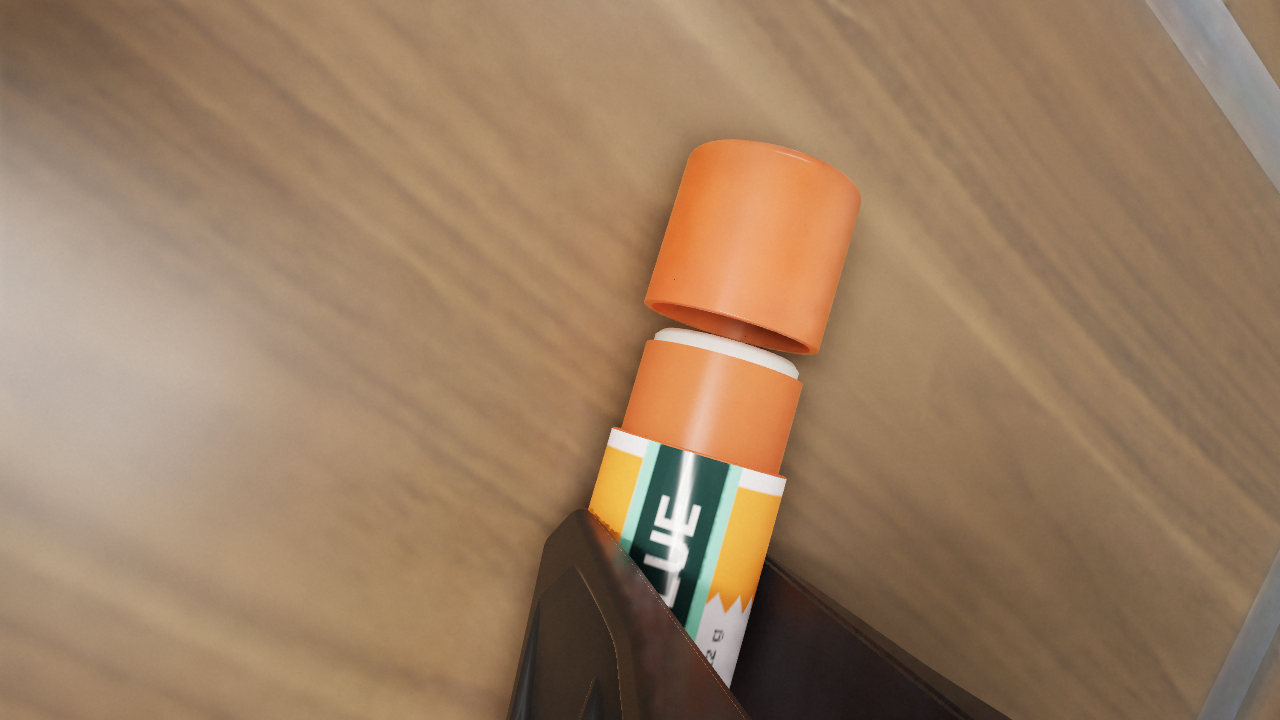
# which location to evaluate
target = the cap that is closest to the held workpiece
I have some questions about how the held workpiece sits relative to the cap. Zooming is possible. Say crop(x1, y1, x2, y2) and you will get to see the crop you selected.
crop(440, 110, 930, 600)
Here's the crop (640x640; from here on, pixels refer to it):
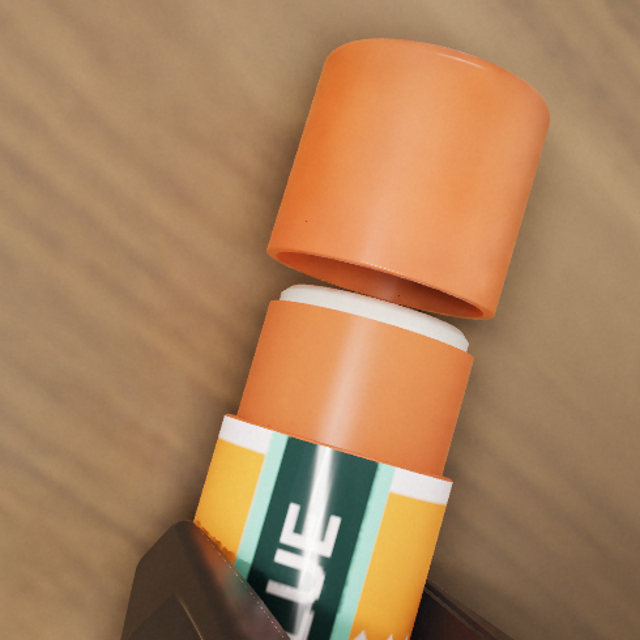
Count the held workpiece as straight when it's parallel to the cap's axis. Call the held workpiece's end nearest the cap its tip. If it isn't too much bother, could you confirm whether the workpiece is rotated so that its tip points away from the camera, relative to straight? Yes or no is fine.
Yes
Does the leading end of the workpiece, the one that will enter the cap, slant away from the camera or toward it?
away
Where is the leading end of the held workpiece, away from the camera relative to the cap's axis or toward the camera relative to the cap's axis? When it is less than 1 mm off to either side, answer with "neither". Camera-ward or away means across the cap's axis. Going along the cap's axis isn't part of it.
away
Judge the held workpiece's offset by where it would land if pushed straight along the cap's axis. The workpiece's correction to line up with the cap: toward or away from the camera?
Toward
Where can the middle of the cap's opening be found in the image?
[378, 285]
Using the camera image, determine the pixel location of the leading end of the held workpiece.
[376, 311]
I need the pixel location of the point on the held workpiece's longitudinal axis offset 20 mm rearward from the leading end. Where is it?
[329, 474]
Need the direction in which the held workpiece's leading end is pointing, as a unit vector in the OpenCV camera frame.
[0.28, -0.96, 0.08]
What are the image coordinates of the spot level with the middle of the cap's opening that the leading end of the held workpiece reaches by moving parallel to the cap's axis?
[382, 289]
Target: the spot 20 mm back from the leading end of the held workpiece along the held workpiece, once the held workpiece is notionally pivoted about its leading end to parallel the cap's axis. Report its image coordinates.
[327, 473]
